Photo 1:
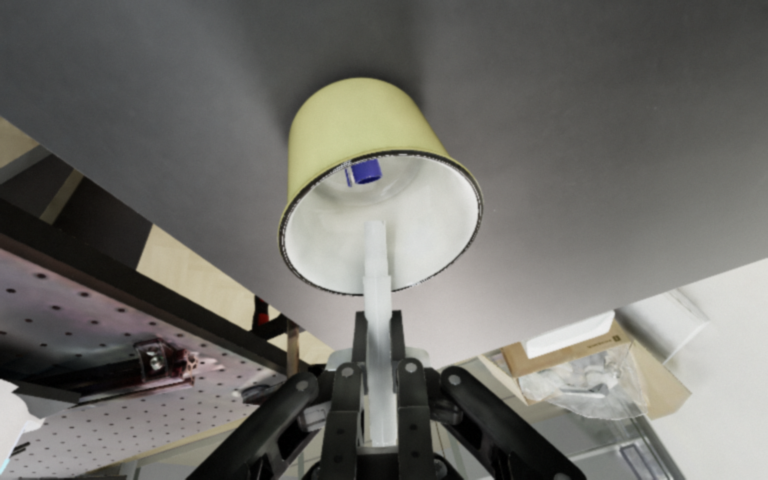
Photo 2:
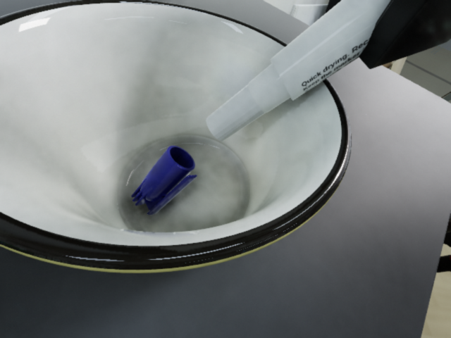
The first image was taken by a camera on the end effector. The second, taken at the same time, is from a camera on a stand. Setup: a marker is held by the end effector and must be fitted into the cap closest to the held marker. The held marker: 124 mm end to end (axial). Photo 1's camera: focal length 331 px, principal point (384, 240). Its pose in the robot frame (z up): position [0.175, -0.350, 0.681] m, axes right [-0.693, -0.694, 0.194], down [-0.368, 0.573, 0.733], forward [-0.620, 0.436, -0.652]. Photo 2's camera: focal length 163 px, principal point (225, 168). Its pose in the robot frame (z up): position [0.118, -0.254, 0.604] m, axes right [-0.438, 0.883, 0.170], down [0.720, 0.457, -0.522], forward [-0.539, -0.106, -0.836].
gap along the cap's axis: 22.7 mm
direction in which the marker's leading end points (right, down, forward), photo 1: [-0.04, -1.00, 0.02]
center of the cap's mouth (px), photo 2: (182, 157)
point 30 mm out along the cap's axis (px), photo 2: (223, 111)
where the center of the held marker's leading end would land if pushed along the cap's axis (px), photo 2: (184, 162)
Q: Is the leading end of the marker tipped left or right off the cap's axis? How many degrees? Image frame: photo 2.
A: left, 10°
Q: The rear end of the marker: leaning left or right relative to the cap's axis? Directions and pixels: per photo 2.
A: right
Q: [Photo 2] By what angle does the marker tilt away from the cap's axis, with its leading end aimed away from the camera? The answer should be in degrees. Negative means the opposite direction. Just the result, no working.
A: 8
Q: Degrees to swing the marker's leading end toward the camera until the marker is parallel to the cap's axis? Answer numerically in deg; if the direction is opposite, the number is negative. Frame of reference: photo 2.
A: 8
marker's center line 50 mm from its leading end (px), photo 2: (348, 31)
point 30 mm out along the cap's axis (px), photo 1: (383, 232)
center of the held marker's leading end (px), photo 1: (374, 221)
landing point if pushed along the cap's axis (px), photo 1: (363, 181)
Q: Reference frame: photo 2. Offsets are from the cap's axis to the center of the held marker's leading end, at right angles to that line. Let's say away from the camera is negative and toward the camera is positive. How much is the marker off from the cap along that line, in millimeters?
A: +1.9 mm
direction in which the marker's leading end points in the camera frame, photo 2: [-0.77, 0.43, 0.48]
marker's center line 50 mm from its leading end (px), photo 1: (378, 312)
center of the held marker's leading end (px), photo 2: (215, 129)
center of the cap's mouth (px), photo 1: (369, 180)
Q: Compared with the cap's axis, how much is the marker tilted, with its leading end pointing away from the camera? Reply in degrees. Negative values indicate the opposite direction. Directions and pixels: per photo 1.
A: 0
